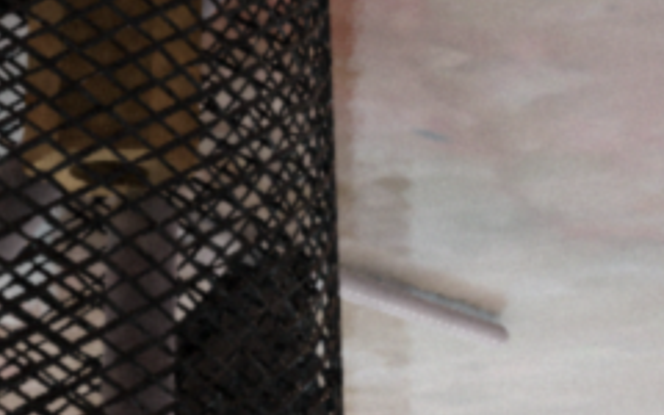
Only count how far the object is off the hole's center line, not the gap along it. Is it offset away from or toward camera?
Away

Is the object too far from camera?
Yes

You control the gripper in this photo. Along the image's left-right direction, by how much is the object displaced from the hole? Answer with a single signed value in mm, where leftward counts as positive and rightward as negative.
-4 mm

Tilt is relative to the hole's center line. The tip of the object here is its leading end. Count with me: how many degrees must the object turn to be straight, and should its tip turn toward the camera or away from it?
12.2 degrees, toward the camera.

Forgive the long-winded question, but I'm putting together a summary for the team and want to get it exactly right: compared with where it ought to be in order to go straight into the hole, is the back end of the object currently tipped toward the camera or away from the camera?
Toward

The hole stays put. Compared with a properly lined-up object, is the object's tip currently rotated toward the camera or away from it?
The tip is rotated 12.2° away from the camera.
